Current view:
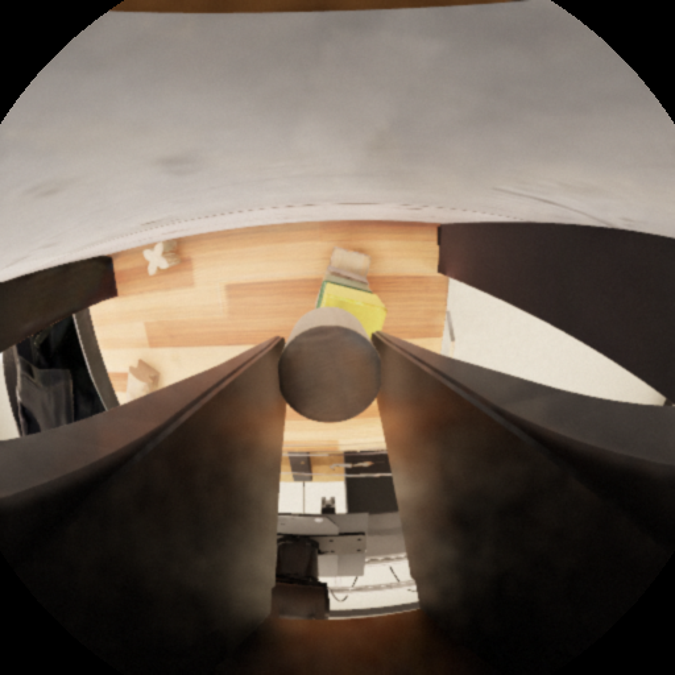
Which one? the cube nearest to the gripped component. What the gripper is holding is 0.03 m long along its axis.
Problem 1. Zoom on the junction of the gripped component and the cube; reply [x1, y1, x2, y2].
[210, 230, 440, 460]
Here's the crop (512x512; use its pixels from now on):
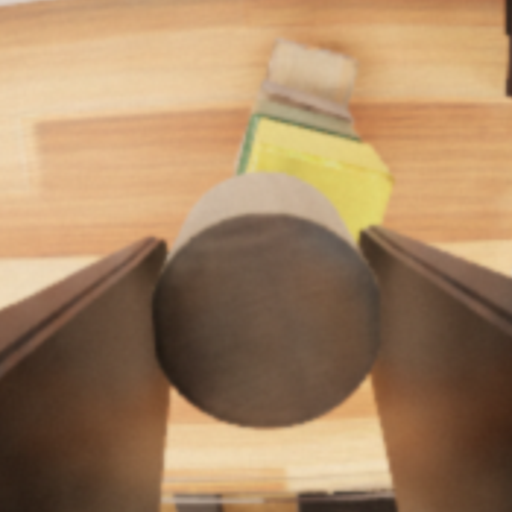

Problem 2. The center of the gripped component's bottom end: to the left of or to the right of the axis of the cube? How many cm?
0.86 cm left

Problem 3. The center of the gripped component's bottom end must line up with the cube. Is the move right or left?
Right

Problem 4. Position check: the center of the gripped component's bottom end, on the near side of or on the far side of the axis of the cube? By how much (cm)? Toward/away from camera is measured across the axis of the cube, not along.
0.43 cm to the near side

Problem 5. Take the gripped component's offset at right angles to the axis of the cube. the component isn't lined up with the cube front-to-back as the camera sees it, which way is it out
forward, toward the camera

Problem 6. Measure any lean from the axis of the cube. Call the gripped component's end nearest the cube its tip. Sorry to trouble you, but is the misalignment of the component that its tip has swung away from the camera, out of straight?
Yes

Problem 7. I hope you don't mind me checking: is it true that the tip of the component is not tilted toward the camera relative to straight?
Yes

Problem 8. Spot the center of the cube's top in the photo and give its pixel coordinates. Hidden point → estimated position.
(309,227)

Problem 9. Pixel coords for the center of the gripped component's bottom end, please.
(263,256)

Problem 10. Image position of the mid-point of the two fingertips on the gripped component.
(256,255)

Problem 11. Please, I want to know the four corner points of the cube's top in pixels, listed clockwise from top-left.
(256,141), (397,176), (355,304), (224,276)

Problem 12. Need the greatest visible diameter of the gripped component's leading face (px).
171

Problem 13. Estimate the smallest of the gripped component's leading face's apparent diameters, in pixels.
163

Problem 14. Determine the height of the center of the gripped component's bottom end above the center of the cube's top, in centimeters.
2.36

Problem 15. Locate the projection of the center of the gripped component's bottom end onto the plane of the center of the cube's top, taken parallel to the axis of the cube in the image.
(264,210)
